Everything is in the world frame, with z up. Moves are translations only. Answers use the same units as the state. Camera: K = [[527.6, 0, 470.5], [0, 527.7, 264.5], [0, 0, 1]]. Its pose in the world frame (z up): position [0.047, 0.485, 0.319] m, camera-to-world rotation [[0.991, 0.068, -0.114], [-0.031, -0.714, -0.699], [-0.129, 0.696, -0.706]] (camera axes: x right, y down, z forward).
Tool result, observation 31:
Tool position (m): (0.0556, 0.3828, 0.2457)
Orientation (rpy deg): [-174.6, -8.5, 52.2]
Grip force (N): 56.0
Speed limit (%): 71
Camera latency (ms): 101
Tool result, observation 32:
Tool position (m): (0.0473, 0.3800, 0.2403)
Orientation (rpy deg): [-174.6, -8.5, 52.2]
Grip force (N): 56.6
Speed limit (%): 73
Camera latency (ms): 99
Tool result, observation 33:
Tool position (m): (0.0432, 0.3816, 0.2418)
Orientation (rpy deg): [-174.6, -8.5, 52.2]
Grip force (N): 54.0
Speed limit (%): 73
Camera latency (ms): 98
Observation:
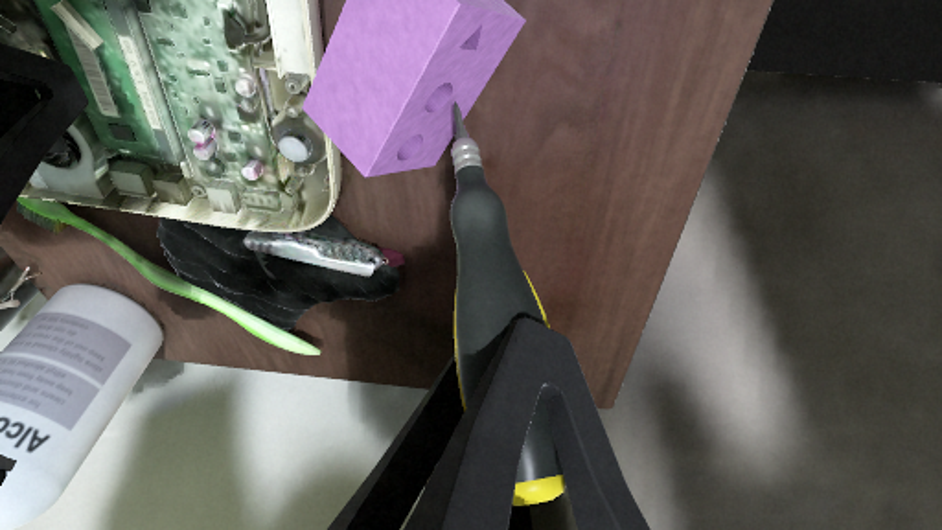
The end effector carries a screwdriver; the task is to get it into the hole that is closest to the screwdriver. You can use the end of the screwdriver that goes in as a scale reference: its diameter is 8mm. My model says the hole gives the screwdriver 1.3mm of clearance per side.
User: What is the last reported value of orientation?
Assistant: [-174.6, -8.5, 52.2]
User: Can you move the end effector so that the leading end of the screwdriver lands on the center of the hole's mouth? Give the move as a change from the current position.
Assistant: (-0.0051, 0.0005, -0.0014)
